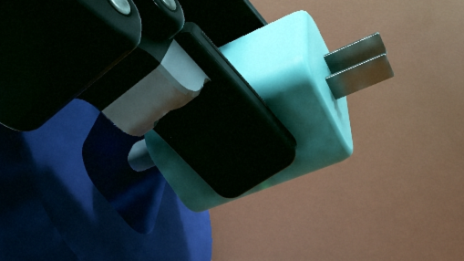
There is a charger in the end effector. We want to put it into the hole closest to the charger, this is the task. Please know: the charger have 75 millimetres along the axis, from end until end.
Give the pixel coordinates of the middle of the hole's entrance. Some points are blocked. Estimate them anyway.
(130, 158)
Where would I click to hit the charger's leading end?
(132, 159)
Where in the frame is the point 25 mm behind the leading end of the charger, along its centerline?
(208, 127)
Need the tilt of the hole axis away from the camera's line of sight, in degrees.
62.5
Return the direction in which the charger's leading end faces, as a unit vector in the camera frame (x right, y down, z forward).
[-0.87, 0.36, 0.33]
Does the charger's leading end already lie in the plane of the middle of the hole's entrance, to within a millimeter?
Yes
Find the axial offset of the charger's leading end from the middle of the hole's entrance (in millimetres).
0.5
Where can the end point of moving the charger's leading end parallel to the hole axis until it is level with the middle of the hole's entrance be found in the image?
(131, 159)
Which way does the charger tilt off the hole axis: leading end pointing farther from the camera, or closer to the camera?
Farther
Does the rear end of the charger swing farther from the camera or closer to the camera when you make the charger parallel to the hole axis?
Farther
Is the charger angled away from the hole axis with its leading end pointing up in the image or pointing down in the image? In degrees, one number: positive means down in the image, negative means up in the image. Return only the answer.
-4.4
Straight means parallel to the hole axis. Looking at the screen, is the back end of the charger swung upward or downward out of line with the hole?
downward
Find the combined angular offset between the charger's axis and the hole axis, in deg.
5.0
